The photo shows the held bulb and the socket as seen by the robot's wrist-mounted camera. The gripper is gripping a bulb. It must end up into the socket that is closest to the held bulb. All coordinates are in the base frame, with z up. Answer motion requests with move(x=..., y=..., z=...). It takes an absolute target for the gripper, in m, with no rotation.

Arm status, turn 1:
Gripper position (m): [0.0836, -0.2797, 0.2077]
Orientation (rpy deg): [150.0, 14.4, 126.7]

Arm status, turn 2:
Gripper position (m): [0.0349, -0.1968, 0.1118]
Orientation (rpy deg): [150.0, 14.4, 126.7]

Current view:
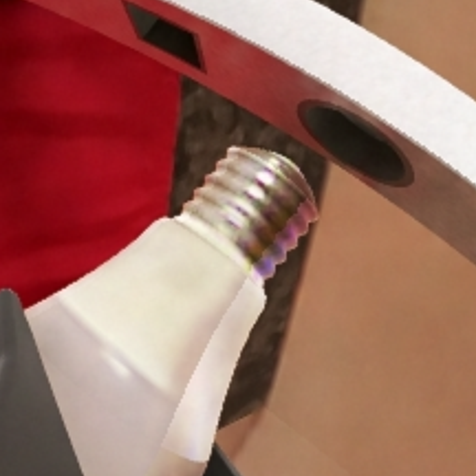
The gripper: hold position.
move(x=0.0349, y=-0.1968, z=0.1118)

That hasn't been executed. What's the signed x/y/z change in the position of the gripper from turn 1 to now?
[-0.0487, 0.0829, -0.0959]

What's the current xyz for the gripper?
[0.0349, -0.1968, 0.1118]

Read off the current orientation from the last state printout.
[150.0, 14.4, 126.7]
